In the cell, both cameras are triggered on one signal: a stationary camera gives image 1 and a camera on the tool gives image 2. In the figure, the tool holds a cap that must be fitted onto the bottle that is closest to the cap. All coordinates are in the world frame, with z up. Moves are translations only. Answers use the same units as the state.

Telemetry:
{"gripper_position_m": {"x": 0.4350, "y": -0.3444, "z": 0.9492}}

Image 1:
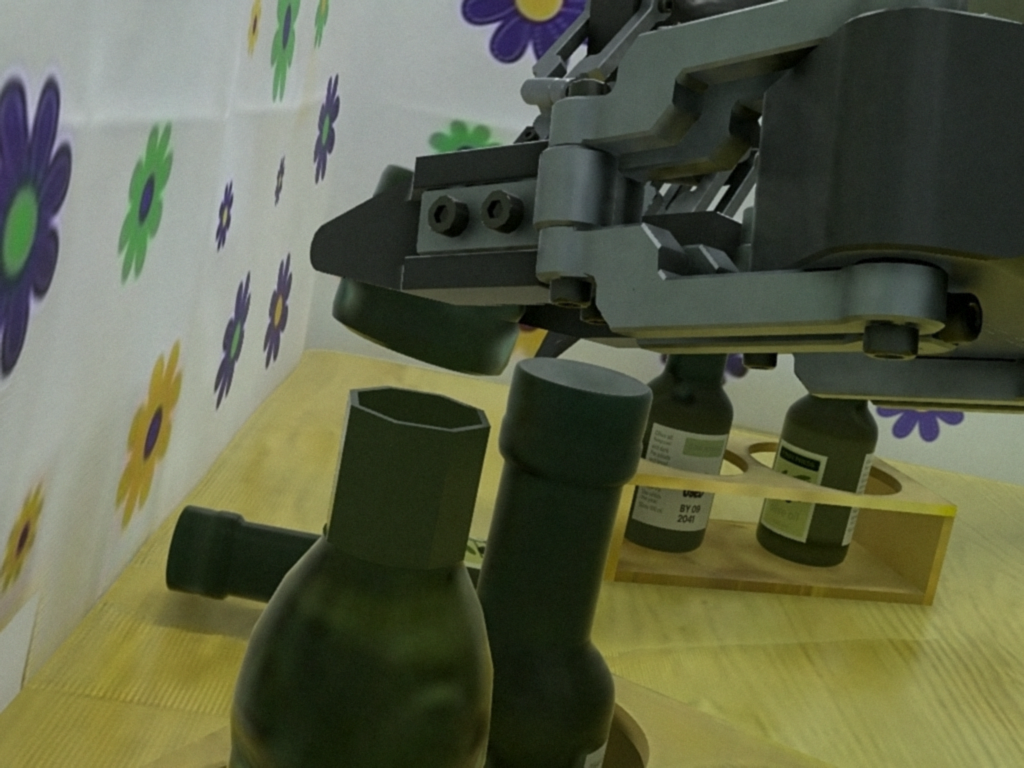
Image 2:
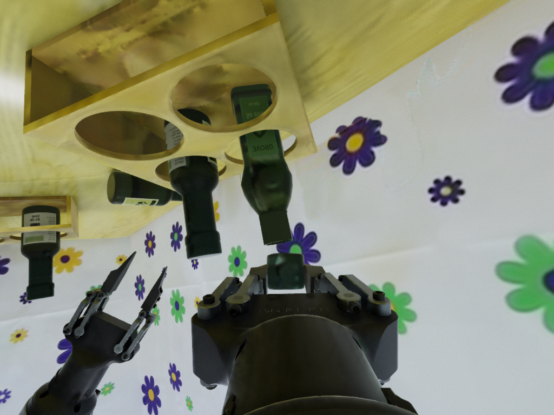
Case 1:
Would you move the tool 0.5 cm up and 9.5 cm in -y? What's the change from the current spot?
{"x": 0.0000, "y": -0.0950, "z": 0.0050}
